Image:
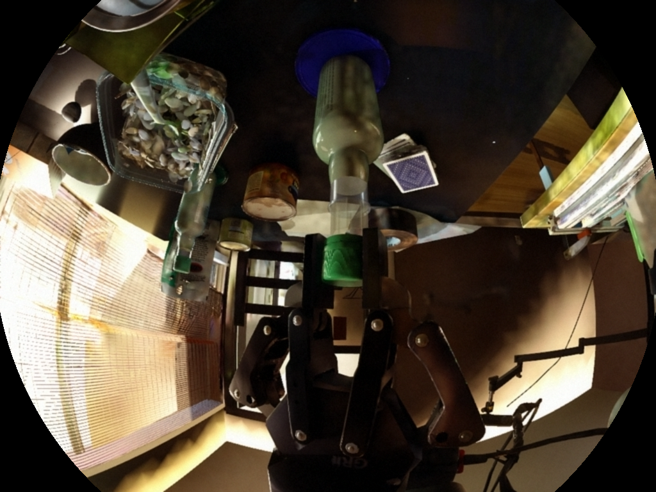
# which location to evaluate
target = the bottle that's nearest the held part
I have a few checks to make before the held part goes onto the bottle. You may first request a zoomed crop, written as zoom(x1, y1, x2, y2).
zoom(300, 180, 400, 280)
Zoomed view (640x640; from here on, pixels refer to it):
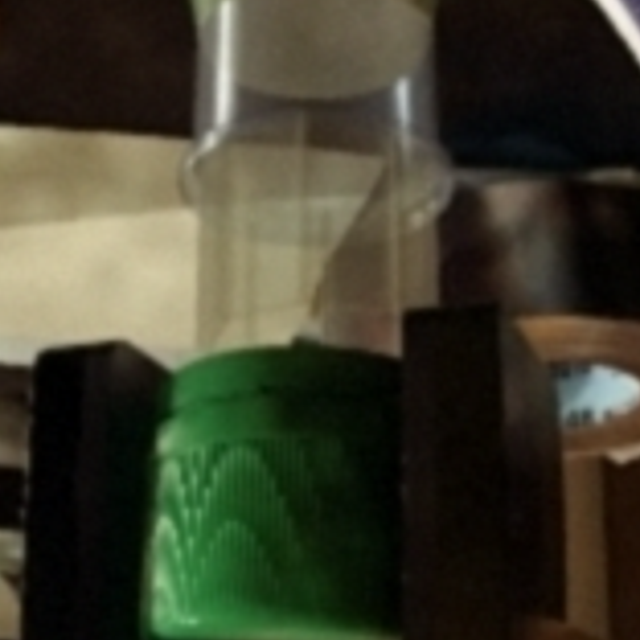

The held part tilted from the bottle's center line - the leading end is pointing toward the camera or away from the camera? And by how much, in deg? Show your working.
If it were straight, the held part would be seen about 72° from end-on
It's seen about 69° from end-on
Its back end leans 72 - 69 = 3° toward the camera, so its leading end points away from the camera
So: Away, 3°

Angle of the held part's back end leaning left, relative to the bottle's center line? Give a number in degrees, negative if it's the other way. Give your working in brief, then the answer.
Leading end at (310, 403)
10 mm back along its center line: (306, 522)
If it were straight, that would be at (309, 523)
The difference has a component of 3.1 px left
At about 12.63 px/mm, that's 3.1 / 12.63 = 0.2 mm
Its back end leans asin(0.2 / 10) = 1° that way, so its leading end points right
So: 1

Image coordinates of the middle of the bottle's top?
(316, 345)

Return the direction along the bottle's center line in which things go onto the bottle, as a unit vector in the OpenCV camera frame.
[0.03, -0.95, 0.30]

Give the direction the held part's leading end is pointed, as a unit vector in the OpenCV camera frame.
[0.06, -0.94, 0.34]

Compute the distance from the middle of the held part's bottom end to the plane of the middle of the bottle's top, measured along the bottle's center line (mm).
6.1 mm

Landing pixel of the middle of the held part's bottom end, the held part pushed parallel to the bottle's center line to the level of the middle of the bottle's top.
(311, 333)

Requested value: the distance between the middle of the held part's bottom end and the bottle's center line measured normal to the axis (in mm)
3.0 mm
